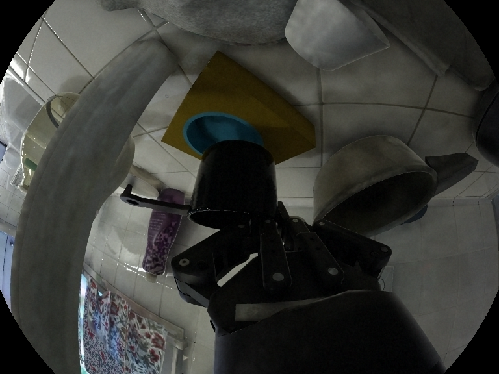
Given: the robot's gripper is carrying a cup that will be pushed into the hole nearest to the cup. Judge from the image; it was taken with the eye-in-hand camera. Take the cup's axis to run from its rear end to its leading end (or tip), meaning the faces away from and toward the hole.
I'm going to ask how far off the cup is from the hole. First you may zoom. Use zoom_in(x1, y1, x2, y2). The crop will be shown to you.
zoom_in(120, 70, 330, 280)
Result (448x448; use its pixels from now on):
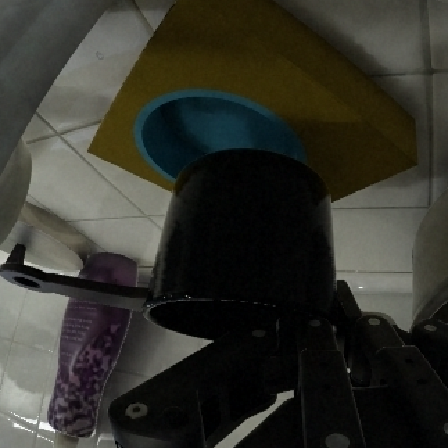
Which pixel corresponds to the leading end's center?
[252, 193]
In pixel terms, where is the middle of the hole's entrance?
[217, 154]
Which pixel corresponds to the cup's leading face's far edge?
[241, 226]
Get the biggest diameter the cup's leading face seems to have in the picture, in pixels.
151 px
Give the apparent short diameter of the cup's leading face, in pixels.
82 px
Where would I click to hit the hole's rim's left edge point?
[141, 136]
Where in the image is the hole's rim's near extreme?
[227, 100]
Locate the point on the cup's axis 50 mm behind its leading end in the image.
[242, 299]
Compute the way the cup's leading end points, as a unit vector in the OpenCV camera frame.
[0.06, -0.91, 0.41]
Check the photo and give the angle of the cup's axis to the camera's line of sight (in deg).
58 degrees
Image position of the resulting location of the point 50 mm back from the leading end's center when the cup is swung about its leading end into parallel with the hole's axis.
[230, 298]
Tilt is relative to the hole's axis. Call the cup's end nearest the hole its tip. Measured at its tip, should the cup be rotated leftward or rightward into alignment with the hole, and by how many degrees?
Rightward, 5°
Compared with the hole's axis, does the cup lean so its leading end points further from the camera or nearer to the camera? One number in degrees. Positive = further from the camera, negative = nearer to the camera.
+1
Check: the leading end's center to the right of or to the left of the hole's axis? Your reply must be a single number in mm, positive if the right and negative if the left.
+20.3
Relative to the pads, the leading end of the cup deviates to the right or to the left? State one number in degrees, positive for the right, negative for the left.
+4
